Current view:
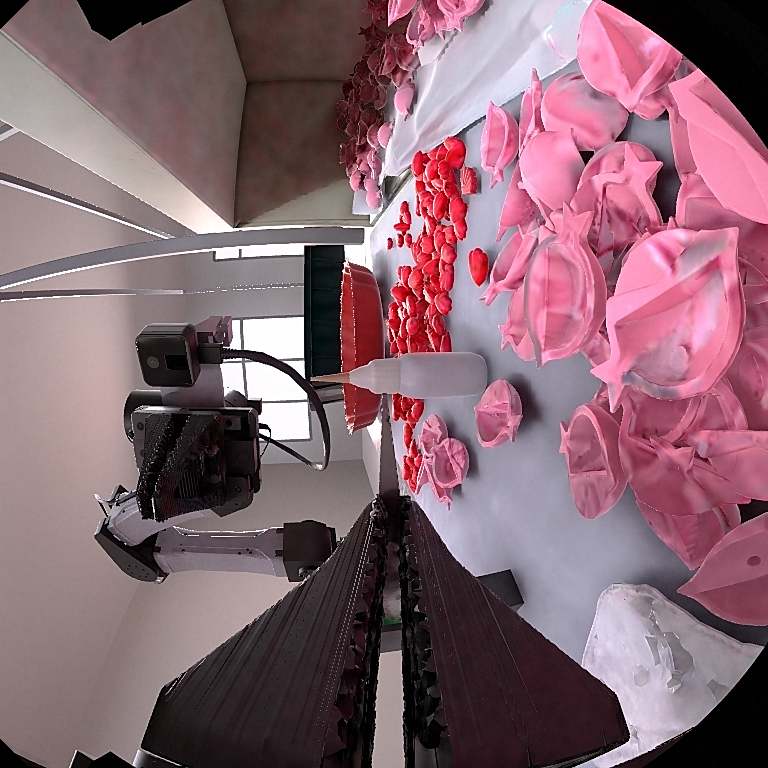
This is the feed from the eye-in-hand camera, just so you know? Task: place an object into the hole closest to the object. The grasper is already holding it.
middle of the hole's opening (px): (395, 619)
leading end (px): (395, 618)
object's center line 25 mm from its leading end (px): (394, 596)
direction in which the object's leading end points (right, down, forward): [0.04, 0.86, 0.51]
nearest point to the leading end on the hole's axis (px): (395, 618)
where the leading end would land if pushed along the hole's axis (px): (395, 619)
